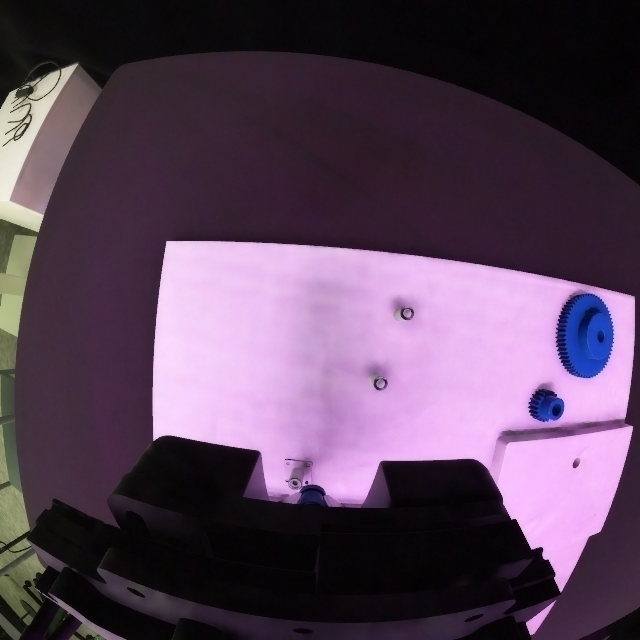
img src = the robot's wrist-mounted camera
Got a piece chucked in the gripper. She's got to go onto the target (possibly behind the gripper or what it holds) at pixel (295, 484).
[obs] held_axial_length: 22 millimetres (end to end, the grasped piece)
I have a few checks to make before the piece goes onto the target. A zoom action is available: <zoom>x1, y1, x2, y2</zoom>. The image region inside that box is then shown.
<zoom>280, 440, 380, 540</zoom>
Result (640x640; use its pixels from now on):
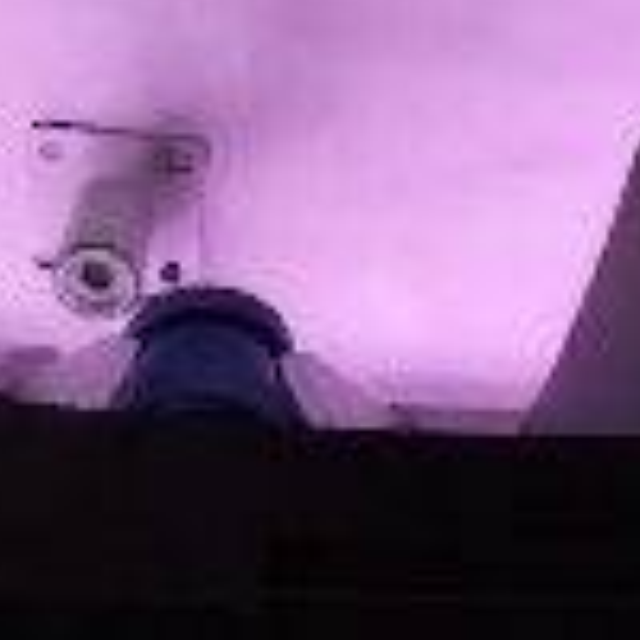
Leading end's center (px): (208, 347)
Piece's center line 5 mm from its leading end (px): (205, 384)
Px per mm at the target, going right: 11.1
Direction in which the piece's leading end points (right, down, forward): [0.02, -0.10, 1.00]
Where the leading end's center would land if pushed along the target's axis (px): (217, 259)

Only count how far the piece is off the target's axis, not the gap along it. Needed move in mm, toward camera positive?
-4.6 mm

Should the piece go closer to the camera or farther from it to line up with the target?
Farther

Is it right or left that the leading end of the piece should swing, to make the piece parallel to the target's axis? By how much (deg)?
1° right
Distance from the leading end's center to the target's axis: 11.3 mm
